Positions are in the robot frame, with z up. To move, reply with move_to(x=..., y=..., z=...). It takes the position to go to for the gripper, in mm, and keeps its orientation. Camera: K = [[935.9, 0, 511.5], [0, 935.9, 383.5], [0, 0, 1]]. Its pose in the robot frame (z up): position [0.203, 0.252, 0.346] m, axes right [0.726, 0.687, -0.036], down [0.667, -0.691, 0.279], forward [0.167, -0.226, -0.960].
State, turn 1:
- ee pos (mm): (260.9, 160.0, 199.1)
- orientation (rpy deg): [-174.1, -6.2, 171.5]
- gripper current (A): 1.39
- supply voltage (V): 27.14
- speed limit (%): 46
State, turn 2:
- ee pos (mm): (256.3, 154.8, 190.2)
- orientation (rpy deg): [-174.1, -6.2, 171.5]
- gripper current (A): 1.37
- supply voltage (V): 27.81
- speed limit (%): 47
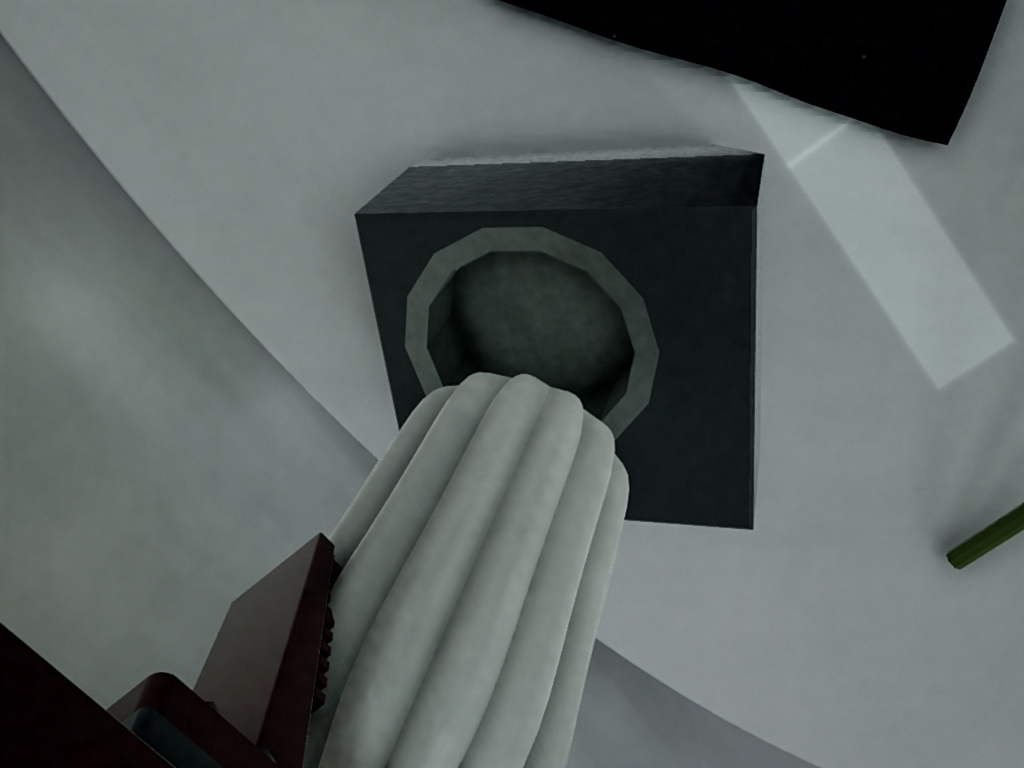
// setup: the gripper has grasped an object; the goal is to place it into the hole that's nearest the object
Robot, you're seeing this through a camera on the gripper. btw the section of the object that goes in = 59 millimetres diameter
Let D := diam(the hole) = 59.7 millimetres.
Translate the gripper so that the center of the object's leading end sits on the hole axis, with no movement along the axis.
move_to(x=244.3, y=156.3, z=190.8)
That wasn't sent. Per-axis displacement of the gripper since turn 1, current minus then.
(-4.6, -5.2, -8.9)
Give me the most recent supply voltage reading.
27.81 V
